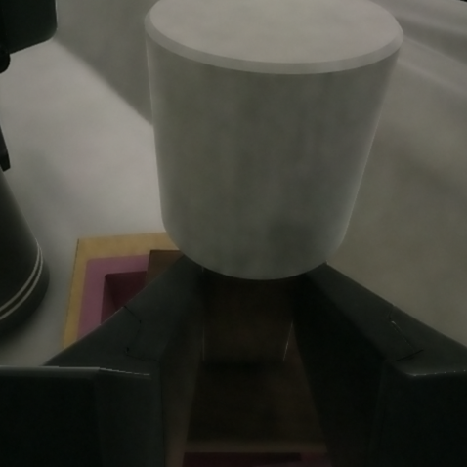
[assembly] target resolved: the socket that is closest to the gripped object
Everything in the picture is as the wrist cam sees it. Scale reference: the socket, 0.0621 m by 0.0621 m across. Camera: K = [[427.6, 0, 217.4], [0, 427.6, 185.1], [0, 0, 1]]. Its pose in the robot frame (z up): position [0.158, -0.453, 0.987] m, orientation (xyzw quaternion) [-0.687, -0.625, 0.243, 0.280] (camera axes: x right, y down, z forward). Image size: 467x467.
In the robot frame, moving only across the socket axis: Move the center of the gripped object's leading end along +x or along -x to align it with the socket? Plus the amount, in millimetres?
-x, 0.2 mm
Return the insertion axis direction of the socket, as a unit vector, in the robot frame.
[0.00, 0.00, -1.00]
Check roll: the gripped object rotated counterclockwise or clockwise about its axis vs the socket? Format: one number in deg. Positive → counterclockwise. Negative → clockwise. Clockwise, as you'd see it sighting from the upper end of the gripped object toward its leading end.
-5.7
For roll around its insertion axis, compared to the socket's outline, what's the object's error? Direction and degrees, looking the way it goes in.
Clockwise 5.7°
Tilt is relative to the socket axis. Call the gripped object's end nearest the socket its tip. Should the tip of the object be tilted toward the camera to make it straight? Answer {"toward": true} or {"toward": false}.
{"toward": false}
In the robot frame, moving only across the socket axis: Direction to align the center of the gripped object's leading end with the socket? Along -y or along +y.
-y
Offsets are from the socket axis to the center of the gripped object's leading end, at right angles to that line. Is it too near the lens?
No
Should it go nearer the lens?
Yes
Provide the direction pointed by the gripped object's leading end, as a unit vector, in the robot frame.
[0.12, -0.02, -0.99]
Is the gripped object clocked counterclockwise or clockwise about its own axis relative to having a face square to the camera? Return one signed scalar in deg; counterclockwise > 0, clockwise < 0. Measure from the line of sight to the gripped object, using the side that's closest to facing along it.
7.5
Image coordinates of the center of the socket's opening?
[199, 352]
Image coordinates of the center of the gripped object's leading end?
[240, 341]
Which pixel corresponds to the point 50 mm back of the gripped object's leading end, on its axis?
[251, 222]
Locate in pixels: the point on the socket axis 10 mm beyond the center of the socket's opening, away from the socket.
[198, 338]
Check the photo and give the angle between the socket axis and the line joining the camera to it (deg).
22.2°
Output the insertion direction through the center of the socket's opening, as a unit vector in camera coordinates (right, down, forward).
[-0.01, 0.69, 0.72]
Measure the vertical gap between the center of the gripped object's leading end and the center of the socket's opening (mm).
5.8 mm
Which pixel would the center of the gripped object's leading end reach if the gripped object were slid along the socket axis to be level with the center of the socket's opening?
[239, 349]
